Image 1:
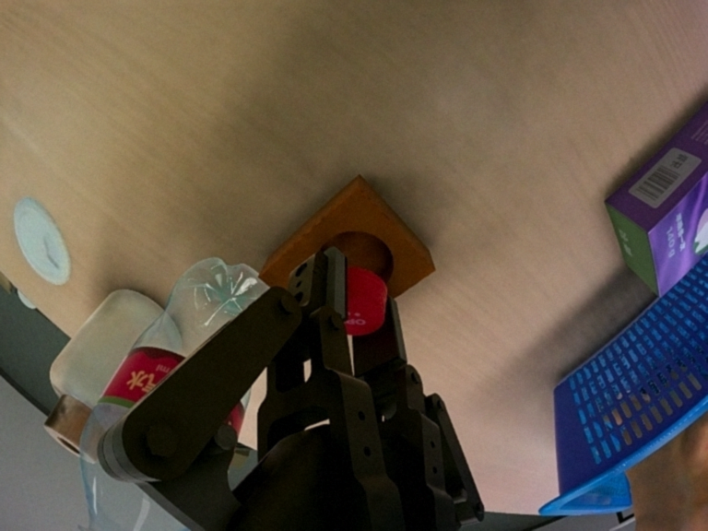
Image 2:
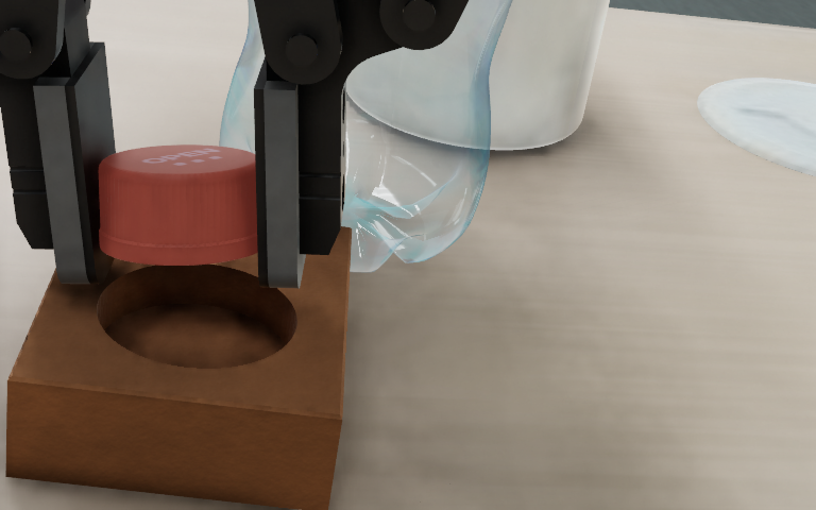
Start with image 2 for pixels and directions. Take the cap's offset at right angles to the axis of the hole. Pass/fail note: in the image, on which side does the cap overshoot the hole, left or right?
Left

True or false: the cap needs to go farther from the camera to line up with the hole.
False

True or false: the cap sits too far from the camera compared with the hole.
True

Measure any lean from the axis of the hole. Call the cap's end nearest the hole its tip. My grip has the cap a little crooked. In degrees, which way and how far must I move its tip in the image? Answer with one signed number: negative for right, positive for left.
6°

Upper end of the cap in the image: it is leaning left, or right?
left

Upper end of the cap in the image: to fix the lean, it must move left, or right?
right

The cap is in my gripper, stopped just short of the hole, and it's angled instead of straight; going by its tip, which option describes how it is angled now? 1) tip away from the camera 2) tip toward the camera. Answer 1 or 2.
2

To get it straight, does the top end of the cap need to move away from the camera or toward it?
Toward

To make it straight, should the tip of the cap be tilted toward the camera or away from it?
The tip should be tilted 14° away from the camera.
